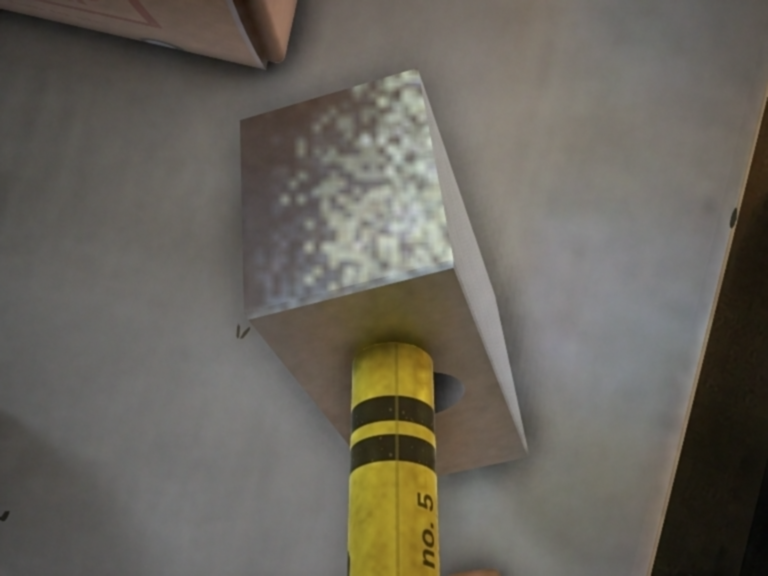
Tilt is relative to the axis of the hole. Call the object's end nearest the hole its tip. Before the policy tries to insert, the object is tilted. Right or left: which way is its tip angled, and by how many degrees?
Right, 6.2 degrees
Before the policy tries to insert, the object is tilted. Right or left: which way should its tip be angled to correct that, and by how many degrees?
Left, 6.2 degrees
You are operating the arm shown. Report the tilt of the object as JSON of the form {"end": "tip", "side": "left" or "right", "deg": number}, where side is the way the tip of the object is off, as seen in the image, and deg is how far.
{"end": "tip", "side": "right", "deg": 6.2}
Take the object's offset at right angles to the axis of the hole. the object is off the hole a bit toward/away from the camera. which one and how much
toward, 9.3 mm
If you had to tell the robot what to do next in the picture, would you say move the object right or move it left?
I'd say move it right.
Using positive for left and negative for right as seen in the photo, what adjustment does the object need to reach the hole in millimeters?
-2.1 mm
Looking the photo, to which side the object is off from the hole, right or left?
Left
